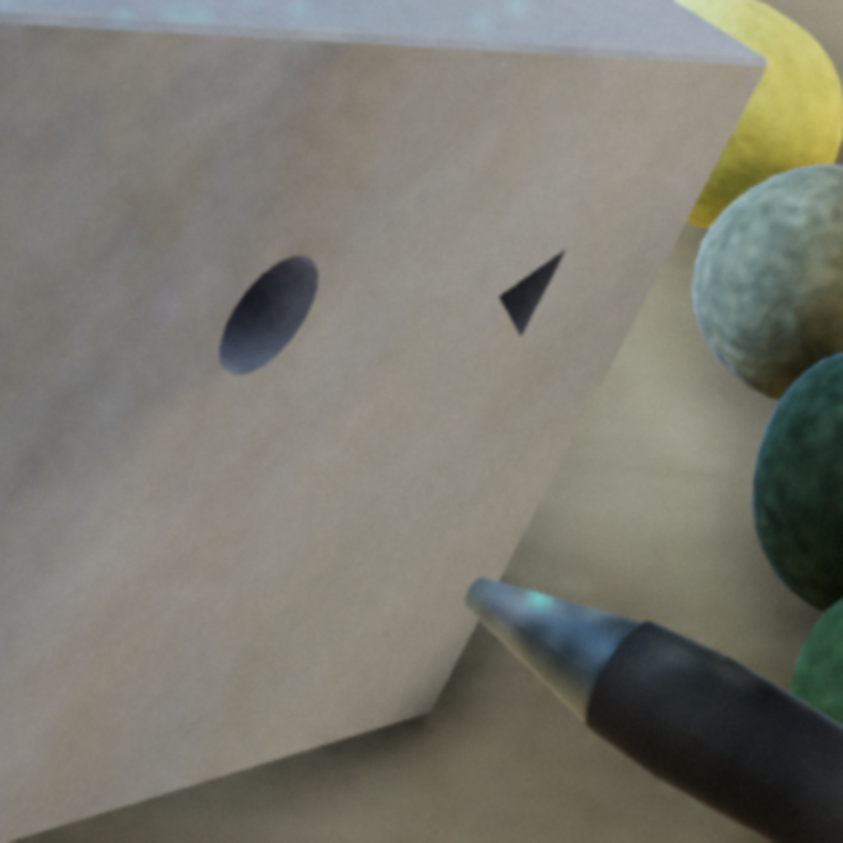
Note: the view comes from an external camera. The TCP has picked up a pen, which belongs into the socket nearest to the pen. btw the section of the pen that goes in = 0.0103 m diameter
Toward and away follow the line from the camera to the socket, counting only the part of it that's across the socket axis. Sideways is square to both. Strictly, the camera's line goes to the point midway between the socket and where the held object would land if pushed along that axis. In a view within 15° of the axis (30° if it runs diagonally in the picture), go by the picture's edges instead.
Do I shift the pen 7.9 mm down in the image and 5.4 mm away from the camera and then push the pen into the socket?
No. That move goes the wrong way. Tilt the pen's tail end 6.2° down in the image and 3.3° towards the camera, pivoting on its leading end. Move the pen 7.9 mm up in the image and 5.4 mm away from the camera. Then push it straight in.
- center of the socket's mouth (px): (269, 315)
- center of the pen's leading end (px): (472, 590)
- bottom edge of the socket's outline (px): (226, 372)
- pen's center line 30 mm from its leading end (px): (816, 787)
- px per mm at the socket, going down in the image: 12.6
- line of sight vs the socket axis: 62.8°
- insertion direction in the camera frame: [-0.78, -0.51, 0.36]
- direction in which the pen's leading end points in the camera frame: [-0.85, -0.44, 0.29]
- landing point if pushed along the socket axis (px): (183, 378)
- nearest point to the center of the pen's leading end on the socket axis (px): (555, 519)
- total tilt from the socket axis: 7.0°
